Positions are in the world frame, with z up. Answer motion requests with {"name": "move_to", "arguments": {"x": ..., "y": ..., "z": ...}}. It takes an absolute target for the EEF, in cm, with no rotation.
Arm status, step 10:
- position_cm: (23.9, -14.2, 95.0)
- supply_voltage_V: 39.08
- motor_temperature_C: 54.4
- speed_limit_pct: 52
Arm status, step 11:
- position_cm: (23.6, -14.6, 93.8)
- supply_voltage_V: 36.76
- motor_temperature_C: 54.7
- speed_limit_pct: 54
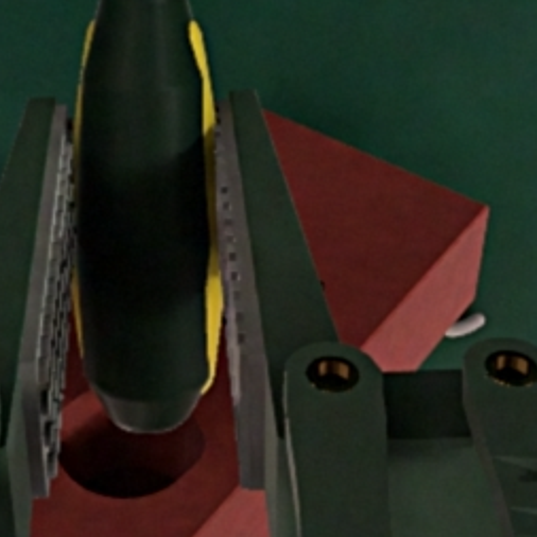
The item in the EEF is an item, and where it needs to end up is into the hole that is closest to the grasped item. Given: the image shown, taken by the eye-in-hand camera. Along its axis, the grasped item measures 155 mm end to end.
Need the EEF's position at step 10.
(23.9, -14.2, 95.0)
